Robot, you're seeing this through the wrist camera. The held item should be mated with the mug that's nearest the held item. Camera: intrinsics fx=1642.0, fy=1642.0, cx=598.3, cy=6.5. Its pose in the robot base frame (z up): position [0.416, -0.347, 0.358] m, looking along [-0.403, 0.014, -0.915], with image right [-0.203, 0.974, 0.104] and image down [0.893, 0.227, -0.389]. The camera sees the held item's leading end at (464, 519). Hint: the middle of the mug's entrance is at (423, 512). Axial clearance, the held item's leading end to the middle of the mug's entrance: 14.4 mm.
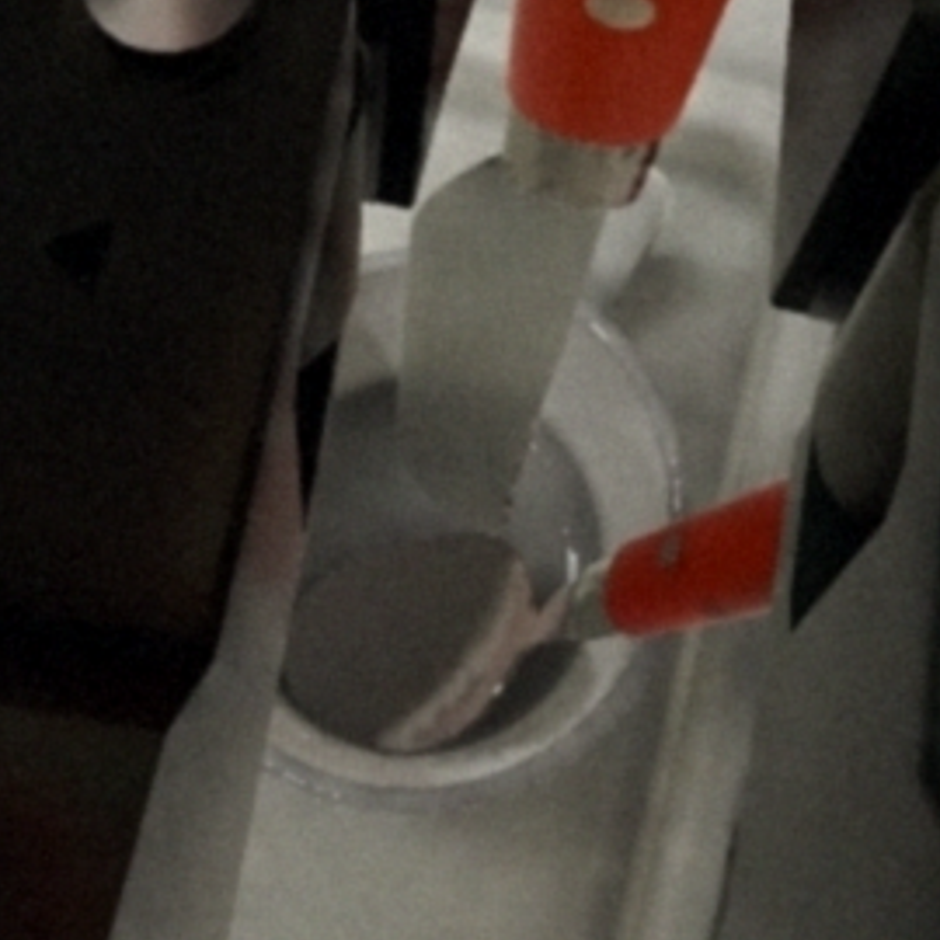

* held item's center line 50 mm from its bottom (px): (494, 400)
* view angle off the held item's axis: 15.6°
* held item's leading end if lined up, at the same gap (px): (423, 501)
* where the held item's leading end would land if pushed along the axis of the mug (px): (461, 529)

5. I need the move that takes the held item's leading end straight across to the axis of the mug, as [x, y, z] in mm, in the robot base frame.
[-1.2, -6.2, 0.0]

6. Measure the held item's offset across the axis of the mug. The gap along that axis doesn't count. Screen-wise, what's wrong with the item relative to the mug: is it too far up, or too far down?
It's too far down on the screen.

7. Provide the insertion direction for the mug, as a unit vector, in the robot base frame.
[0.00, 0.00, -1.00]

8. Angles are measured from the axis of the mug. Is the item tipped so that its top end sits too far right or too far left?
right

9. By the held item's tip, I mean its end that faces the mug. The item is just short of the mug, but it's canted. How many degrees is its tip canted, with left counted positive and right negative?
+2.0°

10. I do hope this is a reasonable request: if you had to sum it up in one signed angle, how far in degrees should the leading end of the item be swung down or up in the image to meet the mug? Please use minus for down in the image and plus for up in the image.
+9.5°

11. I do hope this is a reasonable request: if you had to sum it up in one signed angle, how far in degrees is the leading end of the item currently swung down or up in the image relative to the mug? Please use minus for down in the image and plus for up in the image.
-9.5°

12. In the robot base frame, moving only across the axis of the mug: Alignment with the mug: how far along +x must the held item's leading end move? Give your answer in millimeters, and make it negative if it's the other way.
-1.2
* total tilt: 9.8°
